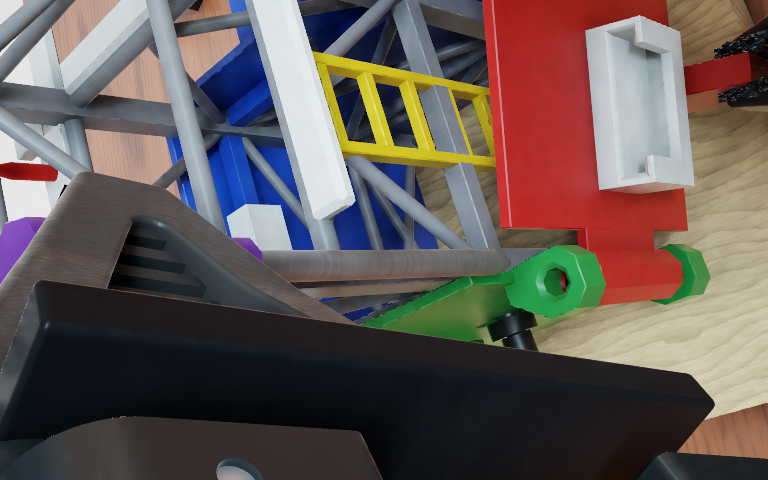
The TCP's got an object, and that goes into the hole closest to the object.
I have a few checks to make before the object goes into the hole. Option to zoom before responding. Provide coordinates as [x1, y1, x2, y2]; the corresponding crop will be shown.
[440, 160, 640, 360]
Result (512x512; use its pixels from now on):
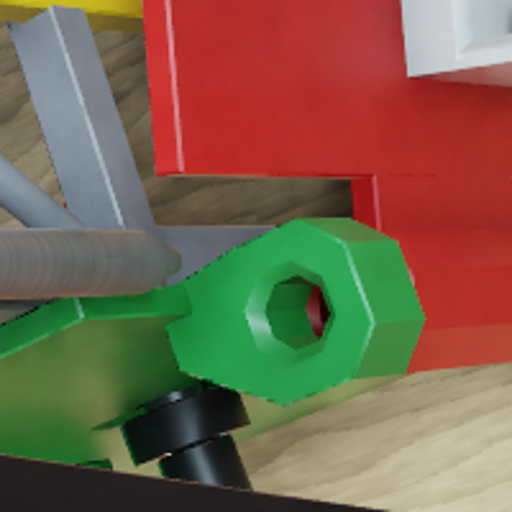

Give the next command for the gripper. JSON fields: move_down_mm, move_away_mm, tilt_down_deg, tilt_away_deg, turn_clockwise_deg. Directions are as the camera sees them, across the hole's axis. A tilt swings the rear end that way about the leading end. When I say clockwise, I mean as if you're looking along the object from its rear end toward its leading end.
{"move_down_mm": 5.3, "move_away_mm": -8.2, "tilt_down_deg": 0, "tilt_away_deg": -1, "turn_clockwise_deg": 0}
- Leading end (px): (174, 261)
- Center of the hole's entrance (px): (289, 312)
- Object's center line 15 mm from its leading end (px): (76, 263)
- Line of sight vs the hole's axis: 31.7°
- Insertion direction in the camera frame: [0.67, 0.00, 0.74]
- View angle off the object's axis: 35.2°
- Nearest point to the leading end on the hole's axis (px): (251, 315)
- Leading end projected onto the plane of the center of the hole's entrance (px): (212, 260)
